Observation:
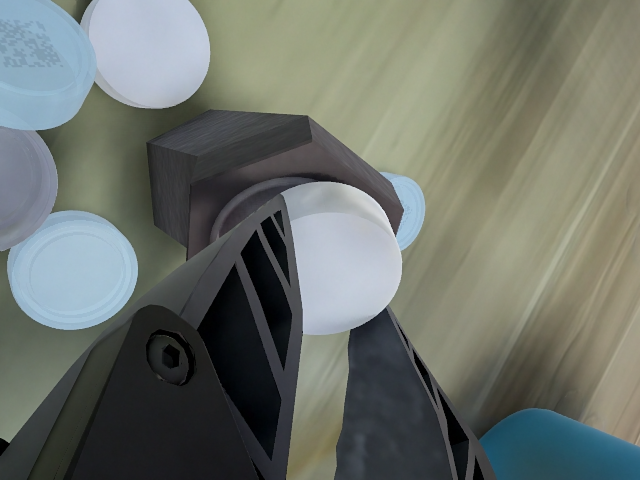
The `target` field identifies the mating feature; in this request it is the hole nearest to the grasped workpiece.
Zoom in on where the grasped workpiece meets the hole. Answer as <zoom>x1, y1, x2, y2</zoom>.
<zoom>130, 0, 520, 390</zoom>
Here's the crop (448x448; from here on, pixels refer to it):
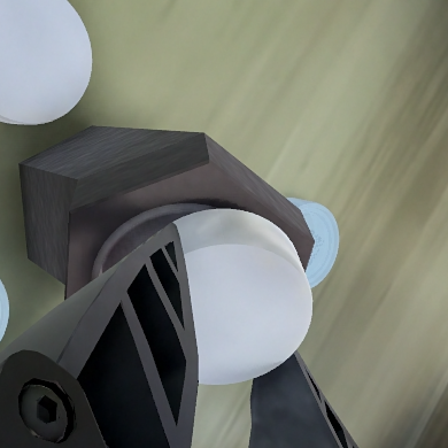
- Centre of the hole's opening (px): [185, 287]
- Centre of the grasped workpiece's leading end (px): [218, 282]
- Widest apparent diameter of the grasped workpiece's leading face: 167 px
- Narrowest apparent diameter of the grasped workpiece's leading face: 137 px
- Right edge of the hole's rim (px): [270, 278]
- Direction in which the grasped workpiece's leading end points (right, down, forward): [-0.10, -0.56, 0.82]
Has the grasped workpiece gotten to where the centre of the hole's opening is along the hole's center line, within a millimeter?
No
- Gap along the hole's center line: 4.5 mm
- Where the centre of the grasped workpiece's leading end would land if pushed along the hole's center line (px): [216, 269]
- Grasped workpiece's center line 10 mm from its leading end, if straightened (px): [222, 313]
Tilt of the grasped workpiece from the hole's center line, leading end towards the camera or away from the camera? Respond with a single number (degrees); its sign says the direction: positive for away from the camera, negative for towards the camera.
-1
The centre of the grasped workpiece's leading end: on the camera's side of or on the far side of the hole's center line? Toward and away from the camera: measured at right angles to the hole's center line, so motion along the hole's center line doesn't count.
Camera's side
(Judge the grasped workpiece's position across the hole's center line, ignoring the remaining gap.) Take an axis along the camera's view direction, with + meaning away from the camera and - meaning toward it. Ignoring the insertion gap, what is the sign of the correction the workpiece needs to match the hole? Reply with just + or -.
+
